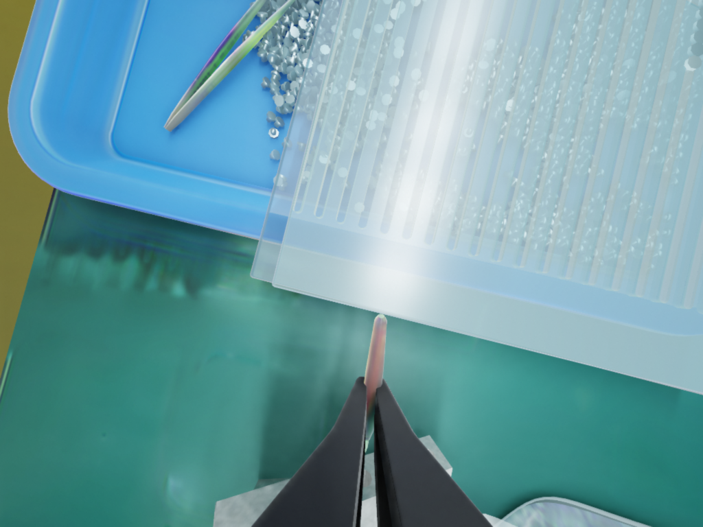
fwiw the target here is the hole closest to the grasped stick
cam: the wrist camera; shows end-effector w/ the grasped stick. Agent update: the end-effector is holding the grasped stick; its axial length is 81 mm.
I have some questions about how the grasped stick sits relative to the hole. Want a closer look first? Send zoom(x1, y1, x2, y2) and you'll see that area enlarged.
zoom(310, 390, 440, 520)
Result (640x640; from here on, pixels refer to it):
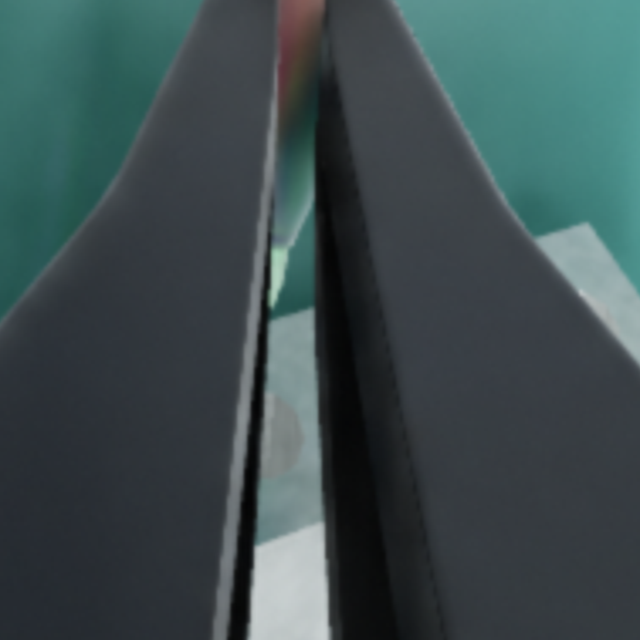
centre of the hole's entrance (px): (260, 433)
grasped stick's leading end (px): (268, 302)
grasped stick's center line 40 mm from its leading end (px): (300, 50)
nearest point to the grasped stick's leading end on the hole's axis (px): (268, 336)
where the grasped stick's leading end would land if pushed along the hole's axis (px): (260, 398)
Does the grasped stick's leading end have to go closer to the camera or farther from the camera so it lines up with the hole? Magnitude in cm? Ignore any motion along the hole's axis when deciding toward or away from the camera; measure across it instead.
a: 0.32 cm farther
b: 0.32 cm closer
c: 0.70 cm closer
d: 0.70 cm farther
b
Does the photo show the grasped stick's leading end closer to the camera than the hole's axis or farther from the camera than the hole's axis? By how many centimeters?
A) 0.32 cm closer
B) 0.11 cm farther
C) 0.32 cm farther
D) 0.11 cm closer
C
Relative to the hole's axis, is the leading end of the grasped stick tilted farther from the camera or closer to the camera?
farther
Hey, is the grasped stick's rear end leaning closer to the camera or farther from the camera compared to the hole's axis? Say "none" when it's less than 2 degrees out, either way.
closer
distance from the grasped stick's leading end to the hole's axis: 0.32 cm
